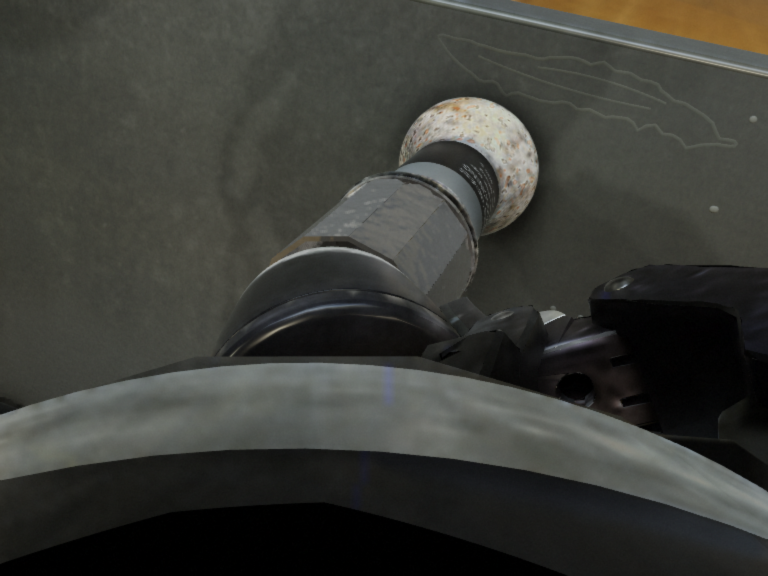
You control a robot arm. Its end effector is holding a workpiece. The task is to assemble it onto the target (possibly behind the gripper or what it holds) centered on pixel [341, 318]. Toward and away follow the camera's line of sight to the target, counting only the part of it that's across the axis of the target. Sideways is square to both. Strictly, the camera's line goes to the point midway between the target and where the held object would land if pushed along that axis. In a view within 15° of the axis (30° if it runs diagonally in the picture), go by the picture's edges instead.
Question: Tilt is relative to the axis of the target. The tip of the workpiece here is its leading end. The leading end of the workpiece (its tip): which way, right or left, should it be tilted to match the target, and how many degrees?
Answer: Right, 17°

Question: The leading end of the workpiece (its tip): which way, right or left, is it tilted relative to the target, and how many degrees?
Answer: Left, 17°

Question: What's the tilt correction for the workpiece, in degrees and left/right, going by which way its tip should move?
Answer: 17° right

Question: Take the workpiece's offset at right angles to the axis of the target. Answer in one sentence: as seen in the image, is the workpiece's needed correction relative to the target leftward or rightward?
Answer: Its needed correction is leftward.

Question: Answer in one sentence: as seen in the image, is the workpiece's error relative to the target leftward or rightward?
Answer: Its error is rightward.

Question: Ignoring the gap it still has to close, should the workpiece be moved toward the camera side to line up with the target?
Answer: No

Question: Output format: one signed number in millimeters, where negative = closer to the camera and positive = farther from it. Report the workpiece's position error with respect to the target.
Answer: -4.8

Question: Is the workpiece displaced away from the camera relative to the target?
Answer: No

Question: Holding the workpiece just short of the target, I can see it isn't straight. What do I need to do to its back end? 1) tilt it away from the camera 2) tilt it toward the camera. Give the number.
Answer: 1
